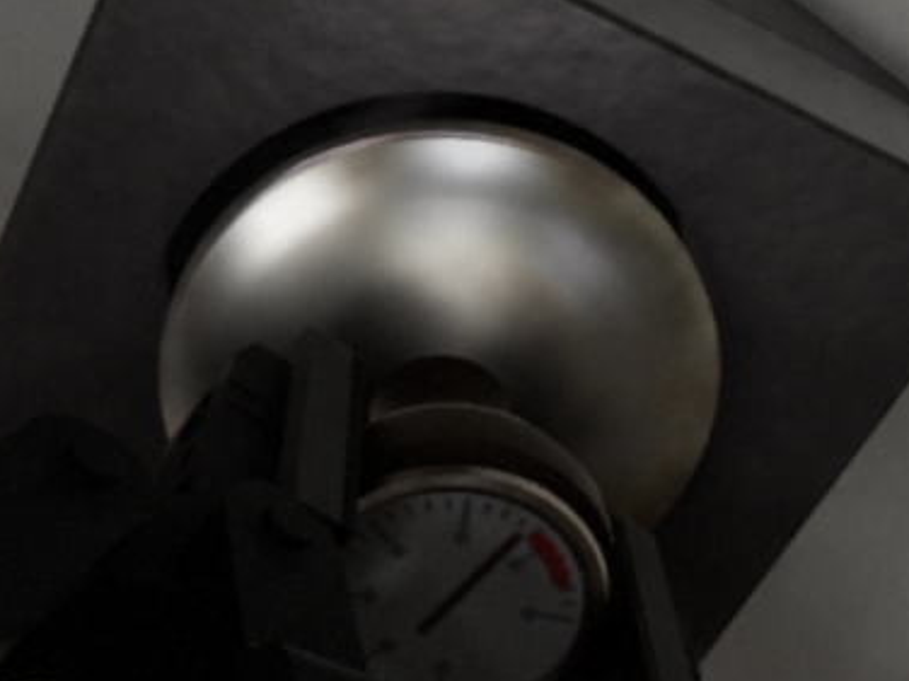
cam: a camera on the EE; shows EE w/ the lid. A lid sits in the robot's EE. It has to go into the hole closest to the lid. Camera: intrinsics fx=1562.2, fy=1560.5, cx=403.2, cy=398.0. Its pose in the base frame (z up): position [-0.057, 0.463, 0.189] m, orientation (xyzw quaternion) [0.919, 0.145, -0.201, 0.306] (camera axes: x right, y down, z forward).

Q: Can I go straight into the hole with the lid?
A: Yes. It's lined up and straight, so slide it straight in.
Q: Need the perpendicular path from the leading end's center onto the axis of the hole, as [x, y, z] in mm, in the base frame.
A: [-1.0, 0.4, 0.4]
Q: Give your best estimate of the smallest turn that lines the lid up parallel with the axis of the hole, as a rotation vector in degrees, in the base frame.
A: [0, 0, 0]
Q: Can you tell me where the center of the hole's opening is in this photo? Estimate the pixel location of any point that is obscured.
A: [430, 370]
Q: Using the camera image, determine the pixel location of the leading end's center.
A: [438, 383]
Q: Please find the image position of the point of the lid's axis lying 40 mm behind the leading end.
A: [447, 562]
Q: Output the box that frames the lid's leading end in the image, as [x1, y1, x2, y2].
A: [163, 119, 715, 605]
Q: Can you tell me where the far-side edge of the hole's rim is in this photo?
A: [445, 603]
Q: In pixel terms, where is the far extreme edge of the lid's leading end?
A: [452, 605]
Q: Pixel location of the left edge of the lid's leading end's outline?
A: [163, 399]
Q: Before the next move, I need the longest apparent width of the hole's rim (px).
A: 578 px
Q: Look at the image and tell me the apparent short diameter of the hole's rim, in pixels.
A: 508 px
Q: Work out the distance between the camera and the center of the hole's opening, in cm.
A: 20.7 cm
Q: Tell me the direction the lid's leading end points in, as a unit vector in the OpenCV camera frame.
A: [0.00, -0.49, 0.87]
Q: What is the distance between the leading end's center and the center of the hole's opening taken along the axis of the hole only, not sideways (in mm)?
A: 2.8 mm
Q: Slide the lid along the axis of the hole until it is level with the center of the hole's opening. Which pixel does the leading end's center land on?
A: [437, 373]
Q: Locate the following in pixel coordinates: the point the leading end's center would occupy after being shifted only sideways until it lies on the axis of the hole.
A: [431, 380]
